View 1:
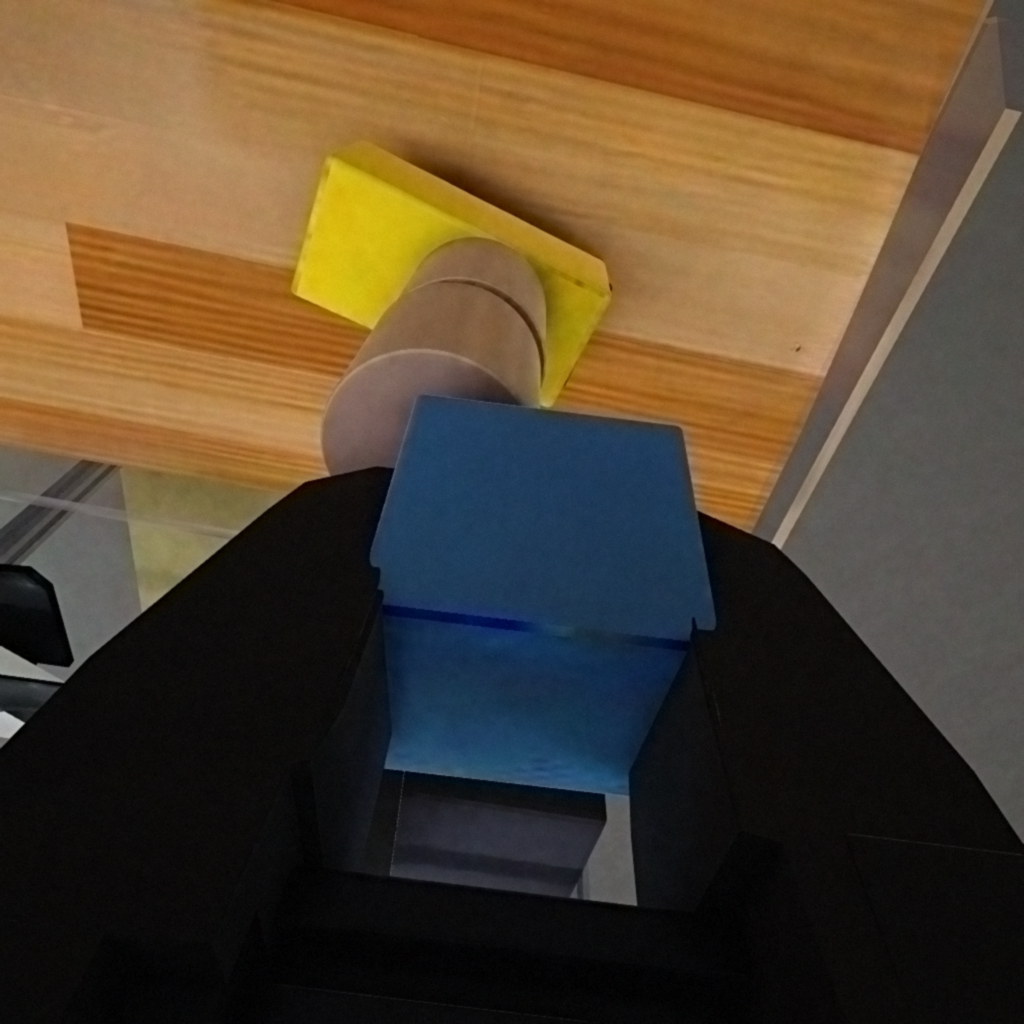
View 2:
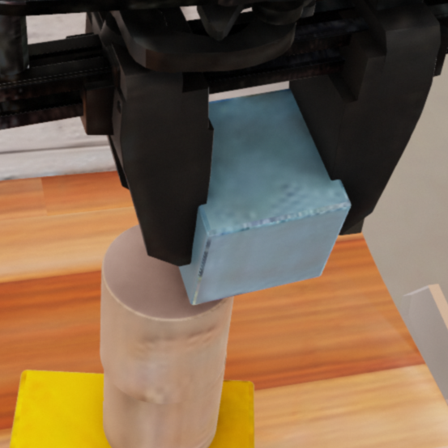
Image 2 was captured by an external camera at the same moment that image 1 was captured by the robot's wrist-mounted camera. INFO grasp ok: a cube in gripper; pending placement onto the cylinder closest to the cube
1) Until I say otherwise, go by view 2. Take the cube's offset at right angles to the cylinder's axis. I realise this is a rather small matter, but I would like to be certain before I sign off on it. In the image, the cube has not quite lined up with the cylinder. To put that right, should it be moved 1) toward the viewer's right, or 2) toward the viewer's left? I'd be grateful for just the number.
2
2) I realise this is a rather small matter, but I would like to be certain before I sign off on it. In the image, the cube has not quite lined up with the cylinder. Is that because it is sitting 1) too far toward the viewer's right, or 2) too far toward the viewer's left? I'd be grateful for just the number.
1
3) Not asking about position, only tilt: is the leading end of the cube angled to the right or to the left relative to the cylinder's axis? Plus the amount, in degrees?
3 degrees left
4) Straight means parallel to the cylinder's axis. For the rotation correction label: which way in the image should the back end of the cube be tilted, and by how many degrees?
Left, 3°
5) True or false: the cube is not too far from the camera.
False
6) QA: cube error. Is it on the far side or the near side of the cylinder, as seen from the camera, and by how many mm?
Far side, 5 mm
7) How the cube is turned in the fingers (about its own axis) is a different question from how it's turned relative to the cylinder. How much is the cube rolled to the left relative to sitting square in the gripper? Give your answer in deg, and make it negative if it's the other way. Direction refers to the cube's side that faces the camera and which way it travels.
1
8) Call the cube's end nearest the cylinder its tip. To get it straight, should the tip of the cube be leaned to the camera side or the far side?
Lean it 11° to the camera side.
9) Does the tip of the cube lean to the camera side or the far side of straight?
It leans to the far side, by 11°.
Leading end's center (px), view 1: [533, 505]
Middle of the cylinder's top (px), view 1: [429, 455]
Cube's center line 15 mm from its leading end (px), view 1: [525, 602]
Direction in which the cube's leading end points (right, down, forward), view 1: [0.08, -0.71, 0.70]
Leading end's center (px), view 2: [235, 232]
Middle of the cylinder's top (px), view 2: [169, 266]
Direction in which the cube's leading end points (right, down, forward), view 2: [-0.15, 0.59, 0.80]
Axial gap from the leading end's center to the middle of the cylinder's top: 8 mm
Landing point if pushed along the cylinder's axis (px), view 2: [232, 256]
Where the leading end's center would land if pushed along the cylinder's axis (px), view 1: [534, 472]
